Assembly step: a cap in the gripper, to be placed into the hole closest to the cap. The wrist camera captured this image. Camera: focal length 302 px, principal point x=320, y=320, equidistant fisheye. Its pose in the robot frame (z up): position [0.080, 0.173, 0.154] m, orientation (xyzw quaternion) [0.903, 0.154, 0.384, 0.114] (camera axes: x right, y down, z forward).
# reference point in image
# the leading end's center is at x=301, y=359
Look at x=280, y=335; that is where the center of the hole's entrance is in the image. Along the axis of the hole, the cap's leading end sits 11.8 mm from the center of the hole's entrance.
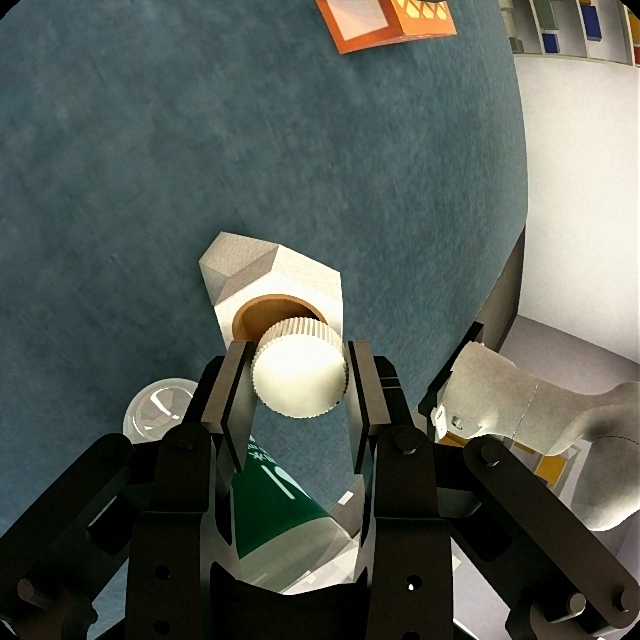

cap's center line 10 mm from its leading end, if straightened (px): x=299, y=381
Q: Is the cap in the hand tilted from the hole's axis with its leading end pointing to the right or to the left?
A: right
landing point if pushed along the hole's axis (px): x=303, y=336
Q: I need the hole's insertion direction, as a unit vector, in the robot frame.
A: [0.47, 0.50, -0.73]
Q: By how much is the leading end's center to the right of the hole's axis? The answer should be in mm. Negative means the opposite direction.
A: 9
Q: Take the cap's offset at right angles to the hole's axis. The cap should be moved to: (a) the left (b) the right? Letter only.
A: a
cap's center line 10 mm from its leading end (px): x=299, y=374
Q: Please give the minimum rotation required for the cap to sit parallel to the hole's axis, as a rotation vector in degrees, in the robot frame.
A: [11, 5, 11]
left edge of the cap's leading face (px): x=256, y=352
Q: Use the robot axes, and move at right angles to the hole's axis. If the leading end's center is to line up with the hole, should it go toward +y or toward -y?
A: -y
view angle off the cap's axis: 29°
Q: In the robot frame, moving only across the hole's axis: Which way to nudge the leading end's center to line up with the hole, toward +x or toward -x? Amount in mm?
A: 6 mm -x
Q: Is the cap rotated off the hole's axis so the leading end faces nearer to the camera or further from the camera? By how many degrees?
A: 16° further
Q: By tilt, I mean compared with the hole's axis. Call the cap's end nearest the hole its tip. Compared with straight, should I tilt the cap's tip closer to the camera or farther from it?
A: Closer to the camera.
